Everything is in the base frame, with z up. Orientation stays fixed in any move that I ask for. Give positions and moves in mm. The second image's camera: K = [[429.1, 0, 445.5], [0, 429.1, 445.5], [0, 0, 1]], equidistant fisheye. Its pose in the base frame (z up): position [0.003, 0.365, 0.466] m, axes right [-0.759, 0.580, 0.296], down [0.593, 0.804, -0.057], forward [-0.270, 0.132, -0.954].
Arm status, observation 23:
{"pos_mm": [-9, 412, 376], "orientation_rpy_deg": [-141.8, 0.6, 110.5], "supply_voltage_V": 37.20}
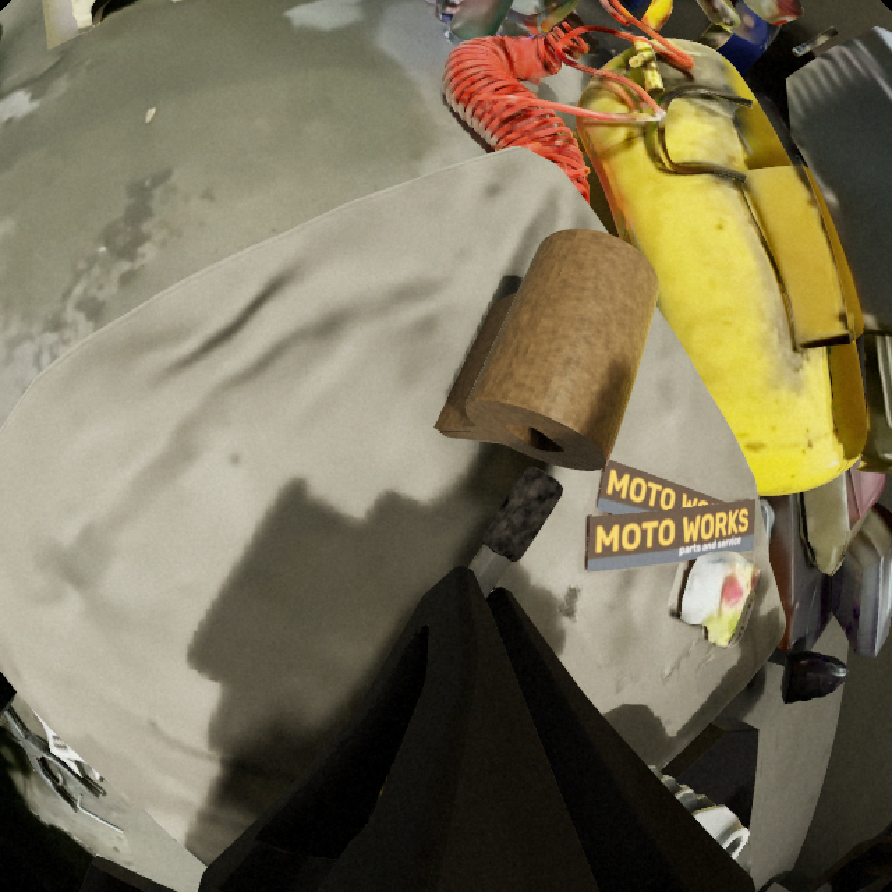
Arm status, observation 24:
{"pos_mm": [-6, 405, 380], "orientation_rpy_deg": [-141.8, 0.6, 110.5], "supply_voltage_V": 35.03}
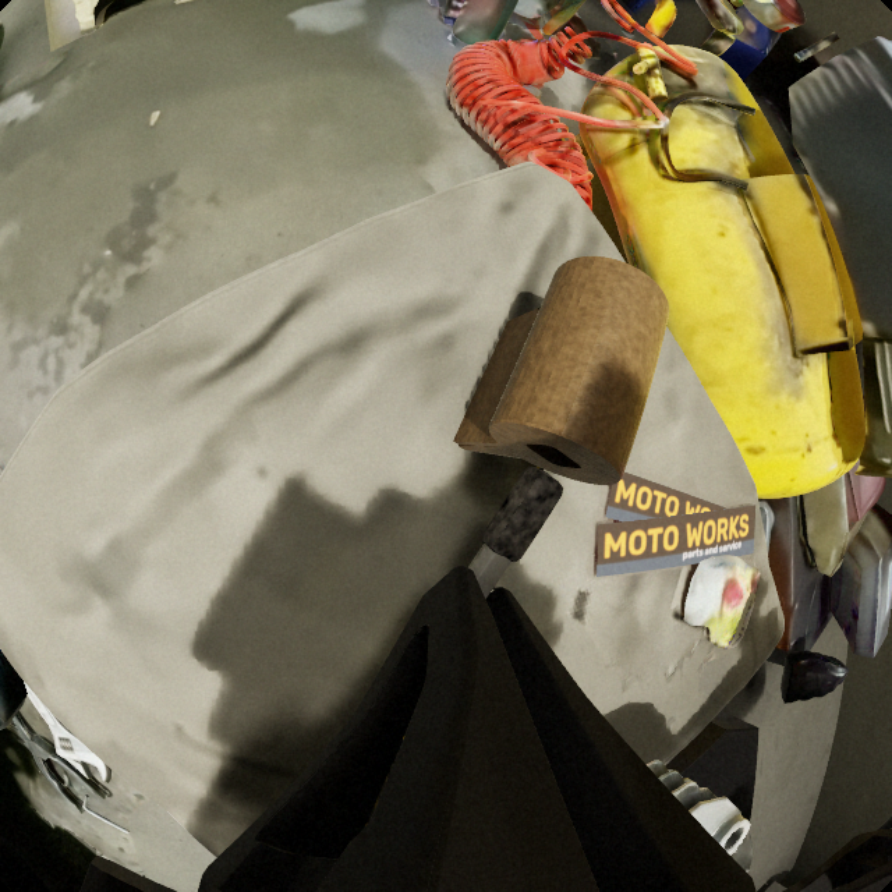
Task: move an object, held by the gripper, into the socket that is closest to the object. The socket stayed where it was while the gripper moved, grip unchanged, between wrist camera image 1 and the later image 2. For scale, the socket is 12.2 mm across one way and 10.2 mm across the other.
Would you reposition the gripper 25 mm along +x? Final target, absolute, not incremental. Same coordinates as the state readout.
[19, 405, 380]

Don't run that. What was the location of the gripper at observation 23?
[-9, 412, 376]

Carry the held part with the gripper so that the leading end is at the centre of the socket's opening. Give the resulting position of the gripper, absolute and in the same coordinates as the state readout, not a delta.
[-12, 404, 375]
